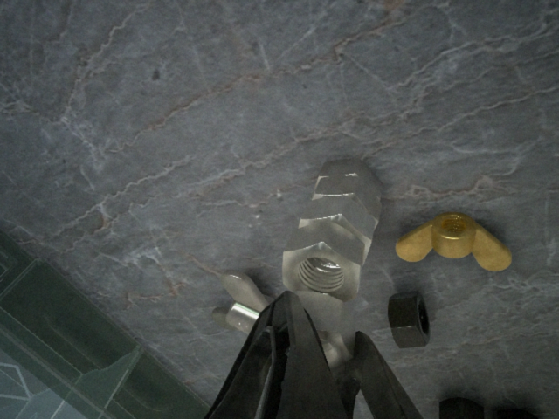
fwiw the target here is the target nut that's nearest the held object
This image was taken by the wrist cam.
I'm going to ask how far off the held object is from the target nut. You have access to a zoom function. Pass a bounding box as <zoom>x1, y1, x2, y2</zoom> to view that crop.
<zoom>230, 240, 400, 410</zoom>
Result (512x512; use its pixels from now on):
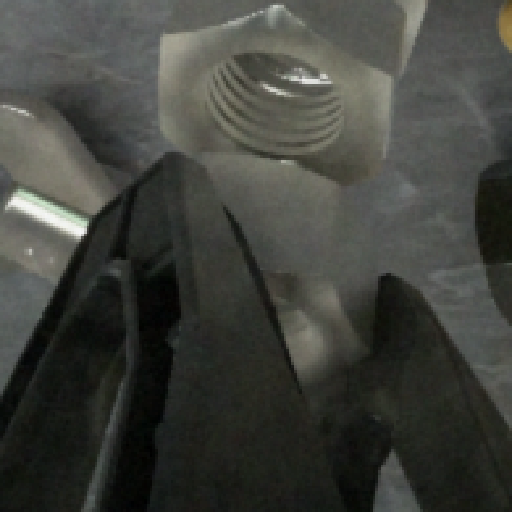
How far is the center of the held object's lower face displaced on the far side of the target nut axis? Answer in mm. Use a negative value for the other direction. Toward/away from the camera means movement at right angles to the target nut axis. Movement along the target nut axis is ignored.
11.4
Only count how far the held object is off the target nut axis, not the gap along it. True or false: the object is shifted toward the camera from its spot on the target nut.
False
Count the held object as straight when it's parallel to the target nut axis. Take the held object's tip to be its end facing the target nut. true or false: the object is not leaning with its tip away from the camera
true
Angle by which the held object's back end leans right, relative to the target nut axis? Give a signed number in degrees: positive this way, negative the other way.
5
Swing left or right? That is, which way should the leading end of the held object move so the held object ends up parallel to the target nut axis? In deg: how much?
Right, 5 degrees
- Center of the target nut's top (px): (270, 116)
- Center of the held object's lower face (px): (254, 220)
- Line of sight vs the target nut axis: 44 degrees
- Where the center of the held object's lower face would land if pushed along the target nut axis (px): (261, 194)
